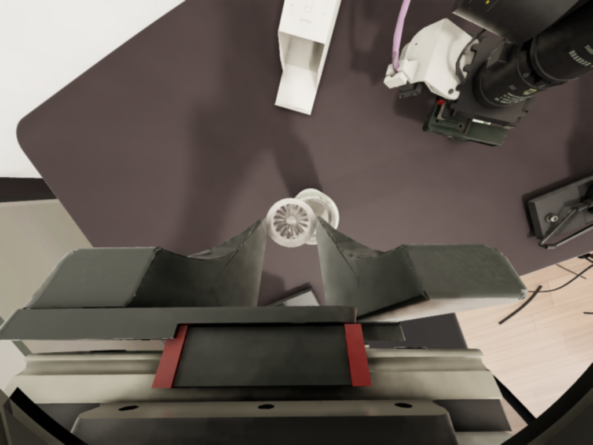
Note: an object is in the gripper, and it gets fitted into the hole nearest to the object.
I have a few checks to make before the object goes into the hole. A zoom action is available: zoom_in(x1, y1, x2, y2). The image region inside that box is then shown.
zoom_in(210, 140, 360, 290)
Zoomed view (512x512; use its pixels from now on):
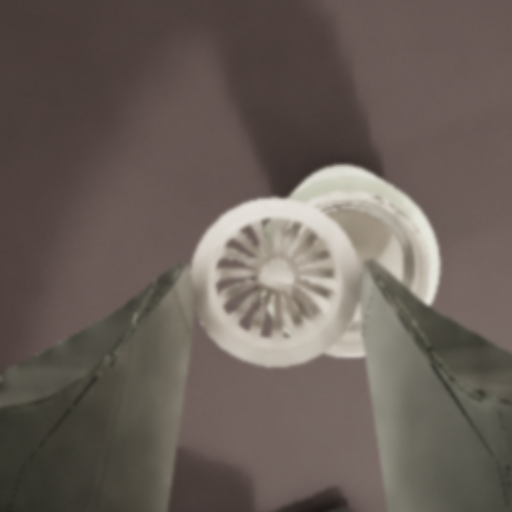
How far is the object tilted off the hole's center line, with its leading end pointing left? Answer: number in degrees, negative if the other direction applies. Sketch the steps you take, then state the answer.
Leading end at (277, 272)
10 mm back along its center line: (276, 279)
If it were straight, that would be at (274, 279)
The difference has a component of 2.2 px right
At about 3.86 px/mm, that's 2.2 / 3.86 = 0.6 mm
Its tail end leans asin(0.6 / 10) = 3° that way, so its leading end points left
Answer: 3
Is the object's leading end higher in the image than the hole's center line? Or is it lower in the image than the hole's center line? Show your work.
Leading end at (277, 272), hole at (348, 278)
Gap along the axis ≈ 19.8 mm
Pushed straight in, it lands at (283, 259)
Its miss has a component of 18.4 px toward the top of the picture
Scale that way ≈ 3.24 px/mm
Offset = 18.4 / 3.24 = 5.7 mm
Answer: Higher
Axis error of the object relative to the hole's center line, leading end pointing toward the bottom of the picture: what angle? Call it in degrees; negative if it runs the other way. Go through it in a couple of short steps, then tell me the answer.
Leading end at (277, 272)
10 mm back along its center line: (276, 279)
If it were straight, that would be at (274, 279)
The difference has a component of 0.2 px toward the top of the picture
At about 3.81 px/mm, that's 0.2 / 3.81 = 0.1 mm
Its tail end leans asin(0.1 / 10) = 1° that way, so its leading end points toward the bottom of the picture
Answer: 1
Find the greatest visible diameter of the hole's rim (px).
157
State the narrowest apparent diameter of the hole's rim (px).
153
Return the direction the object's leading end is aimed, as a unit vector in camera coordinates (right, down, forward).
[0.01, -0.20, 0.98]
